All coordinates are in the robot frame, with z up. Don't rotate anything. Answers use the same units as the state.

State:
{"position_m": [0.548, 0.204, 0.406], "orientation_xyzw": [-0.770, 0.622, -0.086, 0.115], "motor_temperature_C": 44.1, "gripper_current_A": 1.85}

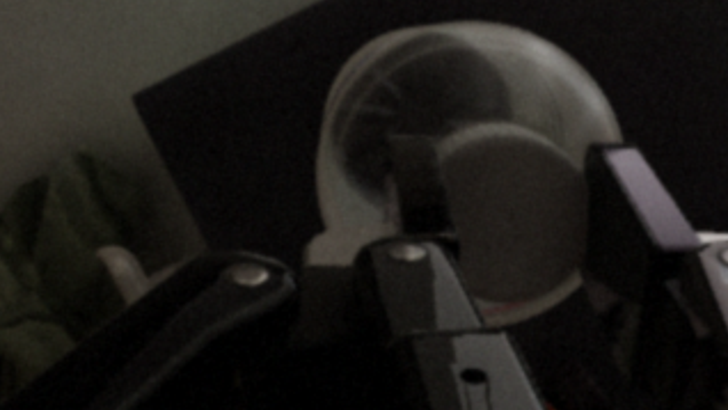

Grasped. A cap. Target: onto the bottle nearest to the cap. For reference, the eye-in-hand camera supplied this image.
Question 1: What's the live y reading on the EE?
0.204 m
